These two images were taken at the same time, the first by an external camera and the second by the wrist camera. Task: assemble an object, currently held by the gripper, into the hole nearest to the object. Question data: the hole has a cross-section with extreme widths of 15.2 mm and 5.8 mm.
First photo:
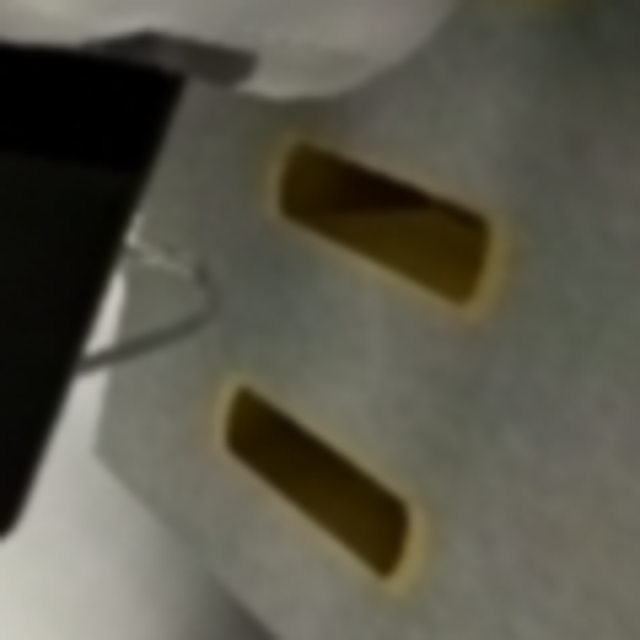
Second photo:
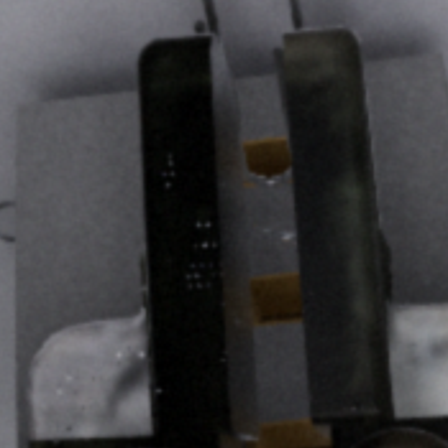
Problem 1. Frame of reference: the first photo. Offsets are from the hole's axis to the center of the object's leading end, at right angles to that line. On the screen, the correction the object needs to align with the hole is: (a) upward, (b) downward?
(a) upward
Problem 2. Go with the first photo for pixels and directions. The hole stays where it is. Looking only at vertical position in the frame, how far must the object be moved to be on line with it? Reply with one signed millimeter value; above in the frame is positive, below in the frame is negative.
+2.5 mm
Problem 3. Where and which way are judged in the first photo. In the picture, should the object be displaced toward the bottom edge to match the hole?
No
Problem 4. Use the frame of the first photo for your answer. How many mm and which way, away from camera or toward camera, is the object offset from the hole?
1.1 mm away from the camera.
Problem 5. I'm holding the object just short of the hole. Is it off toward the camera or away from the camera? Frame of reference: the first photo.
It's off away from the camera.
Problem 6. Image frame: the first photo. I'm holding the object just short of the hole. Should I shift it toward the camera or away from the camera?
I should shift it toward the camera.
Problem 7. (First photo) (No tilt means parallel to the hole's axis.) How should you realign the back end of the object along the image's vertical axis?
Tilt it up
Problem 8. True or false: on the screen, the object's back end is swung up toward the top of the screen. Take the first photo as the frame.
False
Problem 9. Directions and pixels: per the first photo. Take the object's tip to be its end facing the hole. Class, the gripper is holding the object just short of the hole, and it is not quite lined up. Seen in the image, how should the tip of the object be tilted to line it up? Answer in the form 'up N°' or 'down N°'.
down 13°
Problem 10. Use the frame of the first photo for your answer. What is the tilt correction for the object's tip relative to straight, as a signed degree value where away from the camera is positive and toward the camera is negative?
+8°
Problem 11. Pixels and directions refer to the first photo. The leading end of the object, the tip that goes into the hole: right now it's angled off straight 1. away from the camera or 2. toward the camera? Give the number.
2
